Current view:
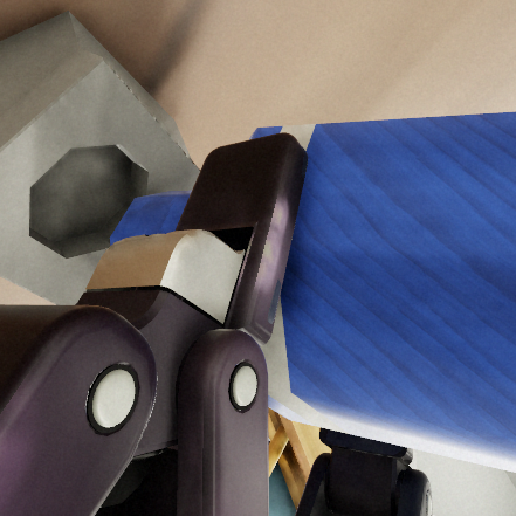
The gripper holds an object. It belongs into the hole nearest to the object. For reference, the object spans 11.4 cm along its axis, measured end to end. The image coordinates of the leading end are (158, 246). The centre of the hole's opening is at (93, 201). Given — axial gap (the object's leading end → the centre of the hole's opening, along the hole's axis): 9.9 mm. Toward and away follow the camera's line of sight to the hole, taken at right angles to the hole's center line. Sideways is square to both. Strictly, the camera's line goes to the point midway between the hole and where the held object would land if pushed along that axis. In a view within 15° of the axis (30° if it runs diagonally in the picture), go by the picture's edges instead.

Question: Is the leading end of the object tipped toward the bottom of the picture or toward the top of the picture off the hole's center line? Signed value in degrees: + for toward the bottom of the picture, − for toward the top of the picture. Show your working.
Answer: Leading end at (158, 246)
50 mm back along its center line: (287, 255)
If it were straight, that would be at (262, 337)
The difference has a component of 77.1 px toward the top of the picture
At about 4.1 px/mm, that's 77.1 / 4.1 = 18.8 mm
Its back end leans asin(18.8 / 50) = 22° that way, so its leading end points toward the bottom of the picture
So: 22
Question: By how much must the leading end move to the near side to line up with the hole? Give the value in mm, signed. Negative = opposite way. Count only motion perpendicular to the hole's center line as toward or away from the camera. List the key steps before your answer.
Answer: Leading end at (158, 246), hole at (93, 201)
Gap along the axis ≈ 9.9 mm
Pushed straight in, it lands at (142, 233)
Its miss has a component of 57.6 px to the far side
Scale that way ≈ 2.52 px/mm
Offset = 57.6 / 2.52 = 22.9 mm
So: 22.9
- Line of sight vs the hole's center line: 34°
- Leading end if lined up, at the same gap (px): (108, 214)
